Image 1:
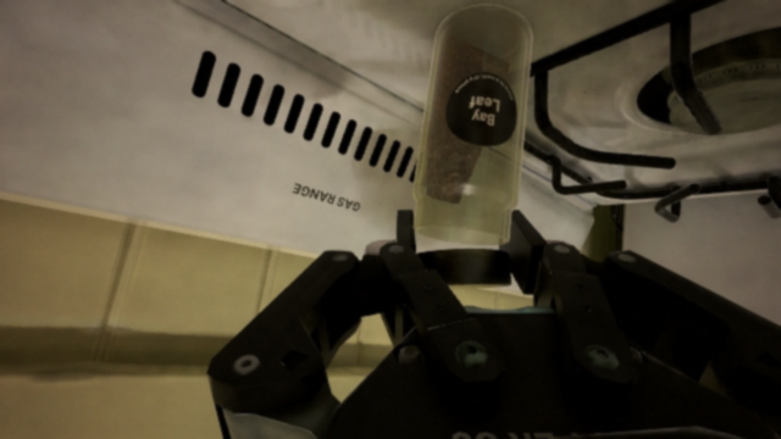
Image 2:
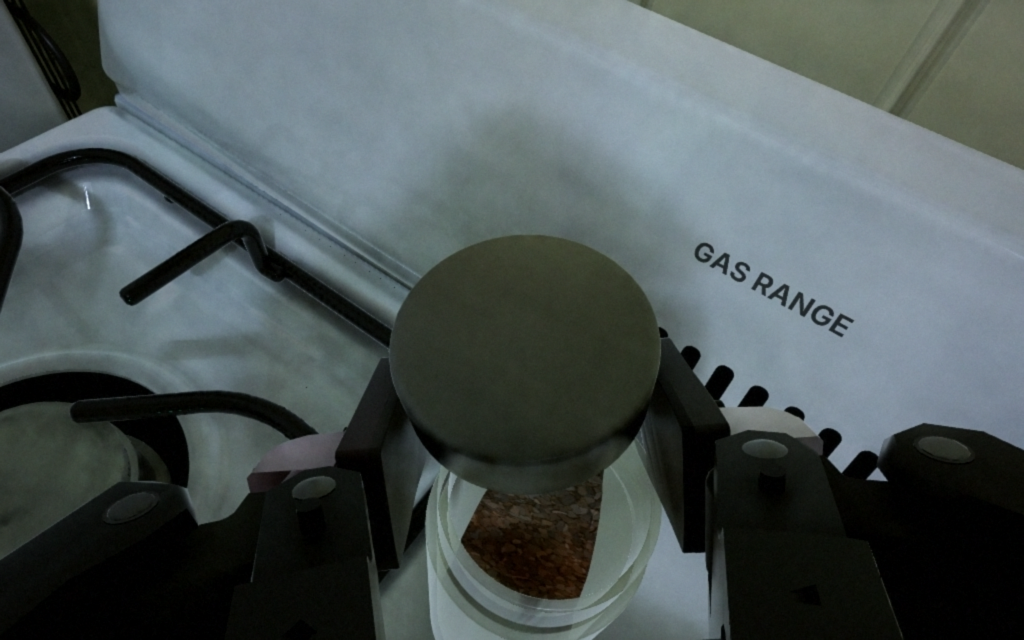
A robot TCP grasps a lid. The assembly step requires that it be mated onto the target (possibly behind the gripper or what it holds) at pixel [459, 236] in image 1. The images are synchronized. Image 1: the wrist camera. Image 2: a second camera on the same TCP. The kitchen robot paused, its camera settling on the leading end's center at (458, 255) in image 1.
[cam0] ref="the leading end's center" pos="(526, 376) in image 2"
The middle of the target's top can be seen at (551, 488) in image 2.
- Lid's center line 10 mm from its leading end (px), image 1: (459, 277)
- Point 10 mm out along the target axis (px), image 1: (456, 261)
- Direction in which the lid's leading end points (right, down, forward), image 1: [-0.01, -0.97, 0.22]
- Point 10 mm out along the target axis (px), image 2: (560, 464)
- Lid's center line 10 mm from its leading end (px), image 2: (524, 346)
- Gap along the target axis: 5 mm
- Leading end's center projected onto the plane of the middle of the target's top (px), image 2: (523, 391)
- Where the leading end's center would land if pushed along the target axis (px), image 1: (459, 243)

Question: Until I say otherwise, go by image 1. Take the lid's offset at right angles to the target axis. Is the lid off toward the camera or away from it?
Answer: away

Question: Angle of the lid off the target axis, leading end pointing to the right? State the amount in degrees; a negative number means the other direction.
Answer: -10

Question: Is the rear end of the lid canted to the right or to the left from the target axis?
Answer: Right
